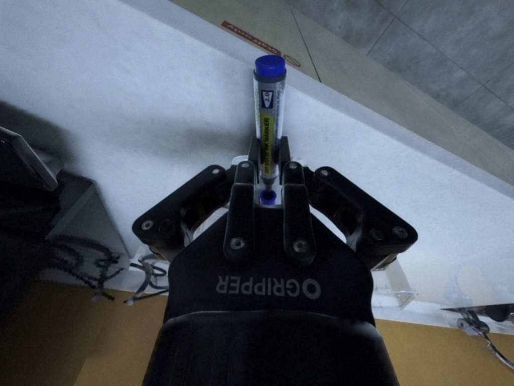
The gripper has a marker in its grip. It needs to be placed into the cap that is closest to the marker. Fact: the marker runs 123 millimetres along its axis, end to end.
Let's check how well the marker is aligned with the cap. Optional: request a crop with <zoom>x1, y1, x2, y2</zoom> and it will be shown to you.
<zoom>210, 140, 310, 240</zoom>
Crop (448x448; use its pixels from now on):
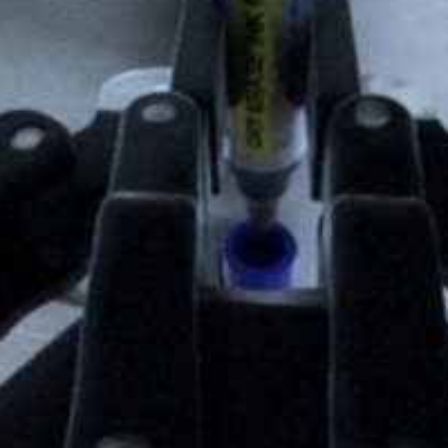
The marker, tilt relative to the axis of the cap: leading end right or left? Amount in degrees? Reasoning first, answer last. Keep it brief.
Leading end at (261, 232)
50 mm back along its center line: (263, 83)
If it were straight, that would be at (264, 71)
The difference has a component of 1.3 px left
At about 5.13 px/mm, that's 1.3 / 5.13 = 0.3 mm
Its back end leans asin(0.3 / 50) = 0° that way
Final answer: 0 degrees
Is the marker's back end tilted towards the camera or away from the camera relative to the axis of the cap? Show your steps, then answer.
If it were straight, the marker would be seen about 39° from end-on
It's seen about 35° from end-on
Its back end leans 39 - 35 = 4° towards the camera, so its leading end points away from the camera
Final answer: Towards
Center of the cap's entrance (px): (260, 246)
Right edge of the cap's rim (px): (287, 247)
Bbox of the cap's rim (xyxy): [232, 225, 287, 268]
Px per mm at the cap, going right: 4.1
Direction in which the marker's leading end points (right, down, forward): [0.04, 0.57, 0.82]
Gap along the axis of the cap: 3.6 mm
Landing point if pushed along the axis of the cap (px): (261, 241)
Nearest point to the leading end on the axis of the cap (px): (260, 237)
